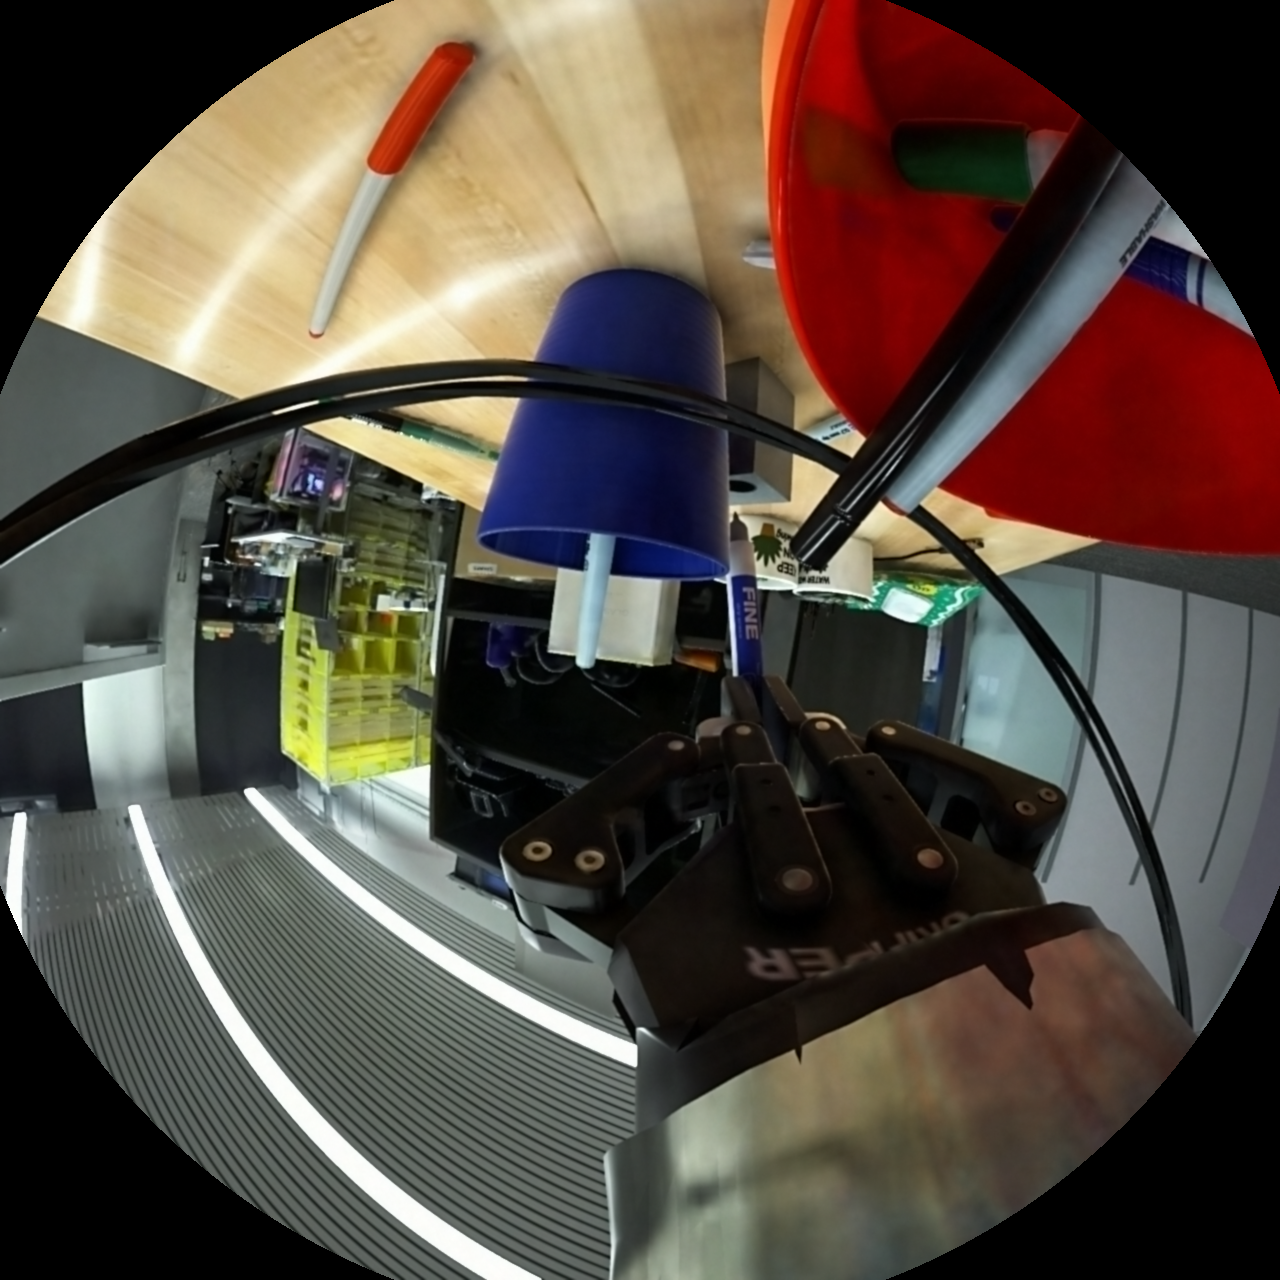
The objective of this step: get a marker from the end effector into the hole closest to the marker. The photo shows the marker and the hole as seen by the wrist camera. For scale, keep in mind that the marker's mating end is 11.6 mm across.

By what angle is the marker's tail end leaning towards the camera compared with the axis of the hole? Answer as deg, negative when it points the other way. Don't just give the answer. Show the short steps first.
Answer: If it were straight, the marker would be seen about 74° from end-on
It's seen about 63° from end-on
Its tail end leans 74 - 63 = 11° towards the camera, so its leading end points away from the camera
=> 11
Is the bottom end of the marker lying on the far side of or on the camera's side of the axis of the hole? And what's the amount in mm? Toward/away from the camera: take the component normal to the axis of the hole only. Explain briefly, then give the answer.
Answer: Leading end at [735, 511], hole at [737, 486]
Gap along the axis ≈ 11.2 mm
Pushed straight in, it lands at [737, 485]
Its miss has a component of 0.9 px towards the camera
Scale that way ≈ 0.81 px/mm
Offset = 0.9 / 0.81 = 1.1 mm
=> 1.1 mm to the camera's side
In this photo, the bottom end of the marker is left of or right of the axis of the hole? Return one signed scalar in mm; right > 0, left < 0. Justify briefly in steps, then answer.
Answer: Leading end at [735, 511], hole at [737, 486]
Gap along the axis ≈ 11.2 mm
Pushed straight in, it lands at [737, 485]
Its miss has a component of 0.6 px left
Scale that way ≈ 2.47 px/mm
Offset = 0.6 / 2.47 = 0.2 mm
=> -0.2
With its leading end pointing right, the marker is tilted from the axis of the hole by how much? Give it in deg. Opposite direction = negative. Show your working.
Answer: Leading end at [735, 511]
50 mm back along its center line: [745, 634]
If it were straight, that would be at [722, 636]
The difference has a component of 22.3 px right
At about 2.64 px/mm, that's 22.3 / 2.64 = 8.4 mm
Its tail end leans asin(8.4 / 50) = 10° that way, so its leading end points left
=> -10
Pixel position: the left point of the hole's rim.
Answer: [720, 484]
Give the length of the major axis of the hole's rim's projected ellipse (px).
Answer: 34
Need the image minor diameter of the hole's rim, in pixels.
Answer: 11
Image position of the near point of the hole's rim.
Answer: [738, 480]
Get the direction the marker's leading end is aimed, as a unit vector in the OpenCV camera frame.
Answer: [-0.02, -0.98, 0.20]
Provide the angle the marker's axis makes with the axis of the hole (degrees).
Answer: 14
